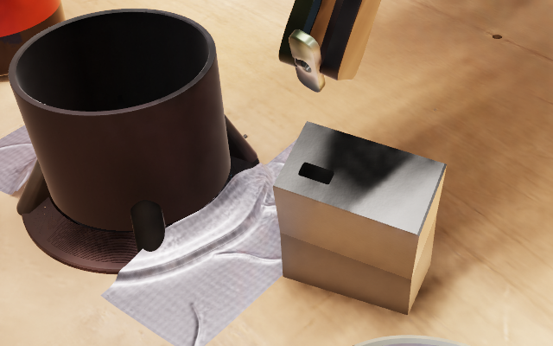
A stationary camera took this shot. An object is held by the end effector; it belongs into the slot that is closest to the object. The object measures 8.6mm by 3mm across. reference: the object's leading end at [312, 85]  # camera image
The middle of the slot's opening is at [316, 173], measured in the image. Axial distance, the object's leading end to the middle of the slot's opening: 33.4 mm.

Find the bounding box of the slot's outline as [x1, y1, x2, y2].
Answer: [297, 161, 335, 185]

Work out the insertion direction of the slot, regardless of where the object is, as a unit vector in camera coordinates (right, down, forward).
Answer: [0.08, 0.54, 0.84]

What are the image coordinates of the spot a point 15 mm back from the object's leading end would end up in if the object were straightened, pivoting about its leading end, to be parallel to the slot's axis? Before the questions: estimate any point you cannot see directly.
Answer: [310, 51]

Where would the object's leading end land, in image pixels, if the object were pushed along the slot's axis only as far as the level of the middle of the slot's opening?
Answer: [316, 150]

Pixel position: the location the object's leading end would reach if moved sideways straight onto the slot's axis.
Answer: [312, 110]

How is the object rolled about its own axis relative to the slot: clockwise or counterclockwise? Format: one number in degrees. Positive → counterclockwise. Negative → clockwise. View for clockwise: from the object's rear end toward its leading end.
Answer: -14.3

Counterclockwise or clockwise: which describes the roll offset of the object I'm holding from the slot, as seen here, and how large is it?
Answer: Clockwise, 14.3°.

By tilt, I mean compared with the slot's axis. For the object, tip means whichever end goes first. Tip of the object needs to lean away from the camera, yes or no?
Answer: No

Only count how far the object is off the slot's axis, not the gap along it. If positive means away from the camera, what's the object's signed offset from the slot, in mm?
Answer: +9 mm

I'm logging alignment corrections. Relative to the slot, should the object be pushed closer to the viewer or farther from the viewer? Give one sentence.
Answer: It should be pushed closer to the viewer.

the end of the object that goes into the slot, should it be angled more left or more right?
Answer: left

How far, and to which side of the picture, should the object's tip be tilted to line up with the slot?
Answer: 3.9° to the left
